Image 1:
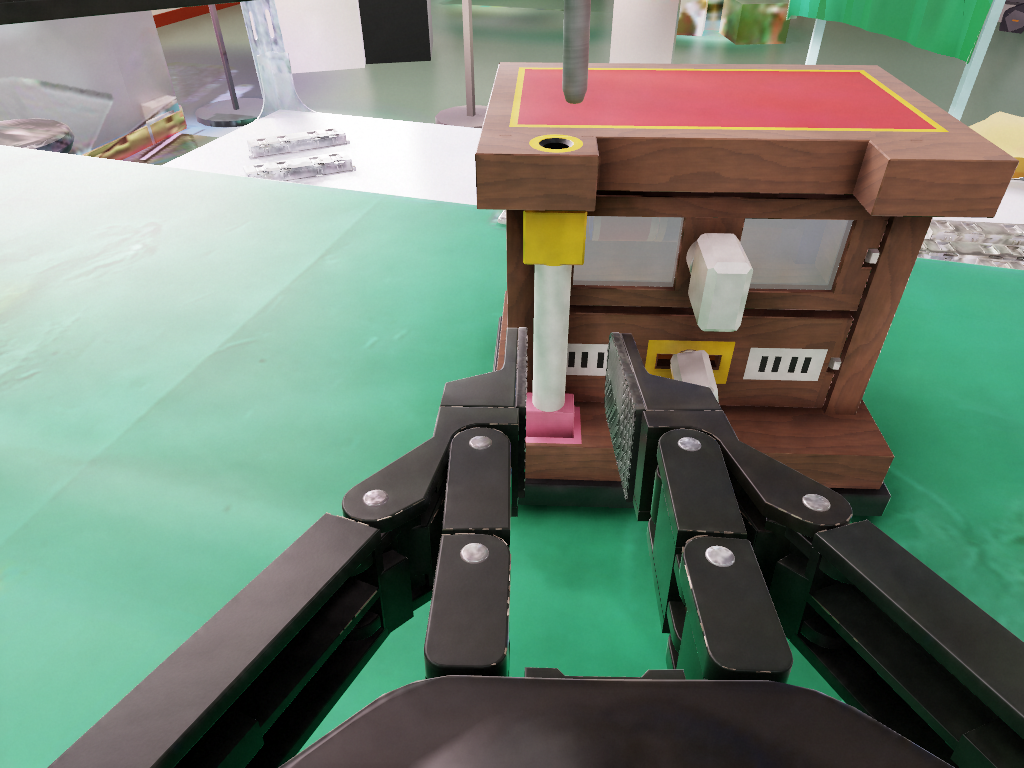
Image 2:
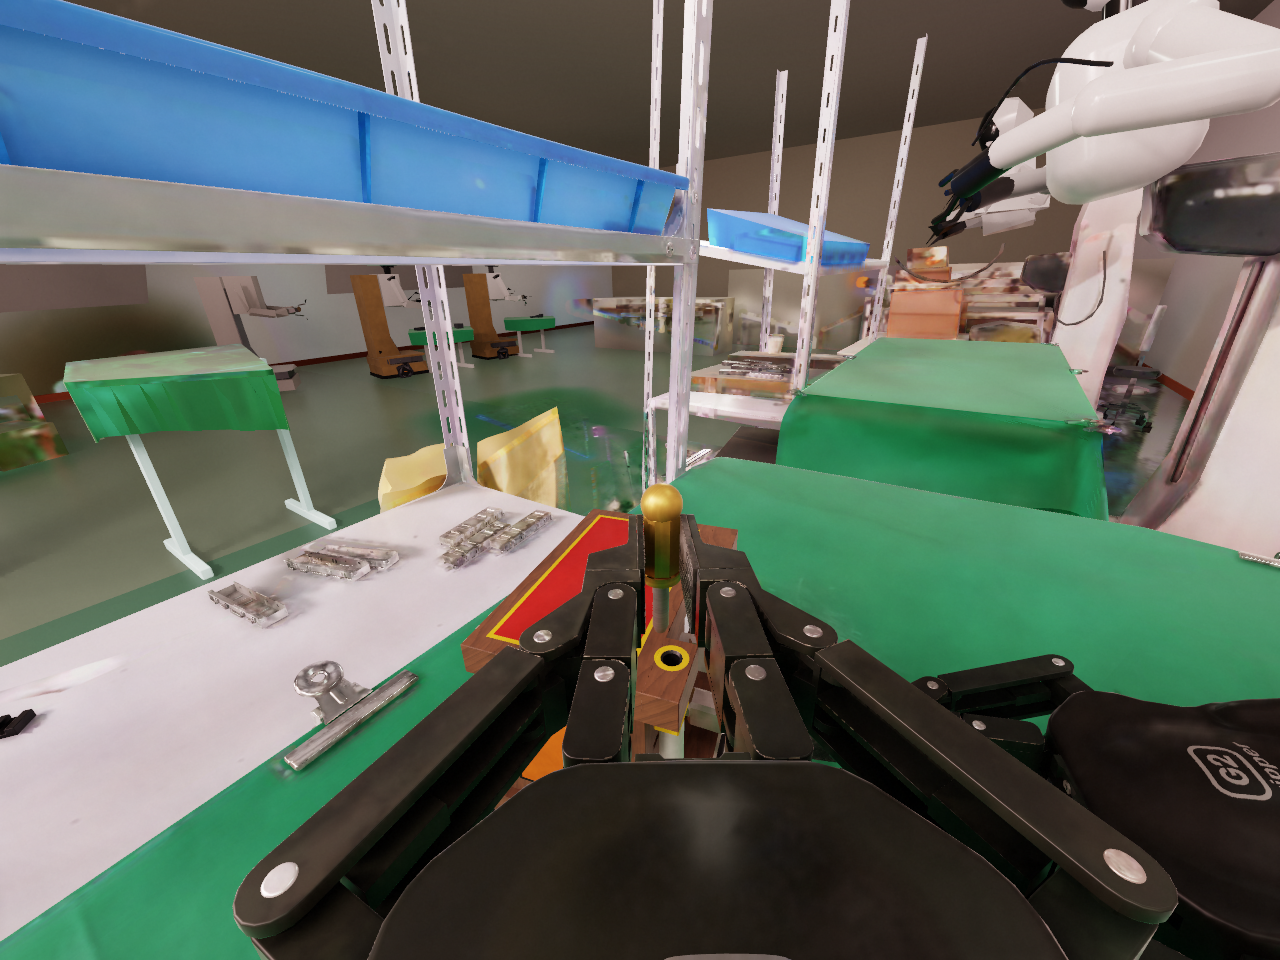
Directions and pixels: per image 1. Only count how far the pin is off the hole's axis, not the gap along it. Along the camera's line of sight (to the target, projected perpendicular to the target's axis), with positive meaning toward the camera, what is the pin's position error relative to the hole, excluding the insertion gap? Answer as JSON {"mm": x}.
{"mm": -6}
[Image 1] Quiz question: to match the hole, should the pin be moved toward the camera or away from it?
Toward it
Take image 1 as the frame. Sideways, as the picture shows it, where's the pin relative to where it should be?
Too far right
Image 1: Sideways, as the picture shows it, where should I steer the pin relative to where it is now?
Further left
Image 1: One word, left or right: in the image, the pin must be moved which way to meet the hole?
left
